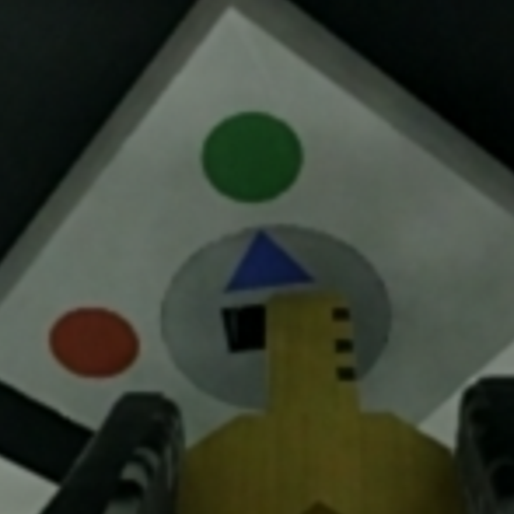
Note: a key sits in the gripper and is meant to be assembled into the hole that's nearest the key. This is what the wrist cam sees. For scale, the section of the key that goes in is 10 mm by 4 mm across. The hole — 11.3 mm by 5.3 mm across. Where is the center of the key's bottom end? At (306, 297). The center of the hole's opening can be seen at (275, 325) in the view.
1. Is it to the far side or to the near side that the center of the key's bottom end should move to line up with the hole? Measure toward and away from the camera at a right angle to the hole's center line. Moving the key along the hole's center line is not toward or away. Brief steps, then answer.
Leading end at (306, 297), hole at (275, 325)
Gap along the axis ≈ 5.4 mm
Pushed straight in, it lands at (304, 272)
Its miss has a component of 50.7 px to the near side
Scale that way ≈ 6.46 px/mm
Offset = 50.7 / 6.46 = 7.8 mm
=> far side
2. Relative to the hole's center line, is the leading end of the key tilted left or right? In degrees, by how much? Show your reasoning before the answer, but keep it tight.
Leading end at (306, 297)
30 mm back along its center line: (315, 466)
If it were straight, that would be at (317, 464)
The difference has a component of 1.9 px left
At about 9.63 px/mm, that's 1.9 / 9.63 = 0.2 mm
Its rear end leans asin(0.2 / 30) = 0° that way
=> 0 degrees
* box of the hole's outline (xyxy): [226, 300, 324, 349]
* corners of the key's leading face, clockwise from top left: (269, 288), (343, 286), (342, 307), (269, 308)
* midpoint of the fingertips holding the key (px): (319, 481)
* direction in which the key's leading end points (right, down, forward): [0.01, -0.68, 0.74]
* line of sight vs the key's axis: 36 degrees
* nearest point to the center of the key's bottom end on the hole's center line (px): (276, 350)
